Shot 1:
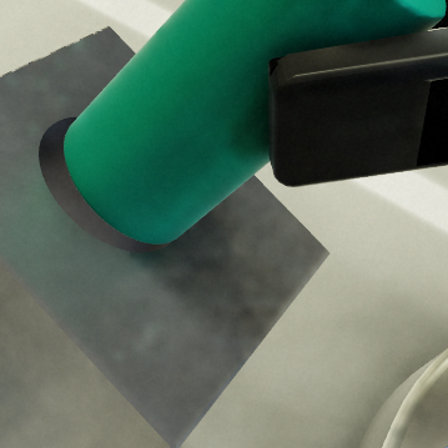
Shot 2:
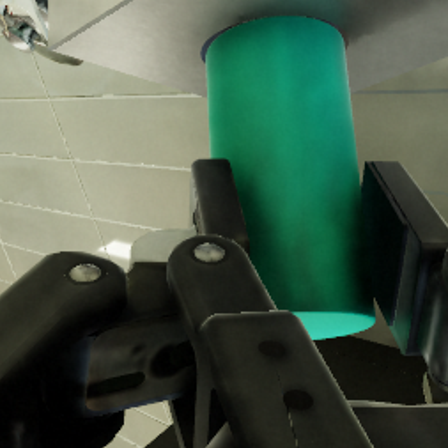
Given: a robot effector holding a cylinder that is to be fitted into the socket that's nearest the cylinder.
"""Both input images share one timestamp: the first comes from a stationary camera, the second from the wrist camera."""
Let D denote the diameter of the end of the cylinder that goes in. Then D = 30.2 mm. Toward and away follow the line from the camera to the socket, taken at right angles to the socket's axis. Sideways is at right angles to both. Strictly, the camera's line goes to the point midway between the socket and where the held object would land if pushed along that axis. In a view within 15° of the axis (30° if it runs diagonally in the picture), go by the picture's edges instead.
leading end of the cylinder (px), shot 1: [125, 180]
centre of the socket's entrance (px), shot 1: [112, 182]
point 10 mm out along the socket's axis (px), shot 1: [140, 149]
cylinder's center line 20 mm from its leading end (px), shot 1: [192, 116]
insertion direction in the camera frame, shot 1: [-0.48, 0.53, 0.70]
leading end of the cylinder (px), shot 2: [273, 50]
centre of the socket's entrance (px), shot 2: [273, 49]
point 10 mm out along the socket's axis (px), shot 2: [277, 91]
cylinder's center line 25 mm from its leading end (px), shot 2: [283, 155]
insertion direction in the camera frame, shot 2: [-0.02, -0.96, 0.29]
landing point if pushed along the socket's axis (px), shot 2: [273, 45]
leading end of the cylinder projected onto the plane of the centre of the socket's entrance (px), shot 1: [122, 184]
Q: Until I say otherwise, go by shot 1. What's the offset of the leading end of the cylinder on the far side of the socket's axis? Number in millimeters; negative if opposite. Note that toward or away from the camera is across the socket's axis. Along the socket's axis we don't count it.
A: 1.6
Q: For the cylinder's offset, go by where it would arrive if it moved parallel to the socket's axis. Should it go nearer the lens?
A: Yes
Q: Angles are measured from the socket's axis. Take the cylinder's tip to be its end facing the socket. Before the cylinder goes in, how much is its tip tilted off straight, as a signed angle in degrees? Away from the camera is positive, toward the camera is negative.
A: -3°
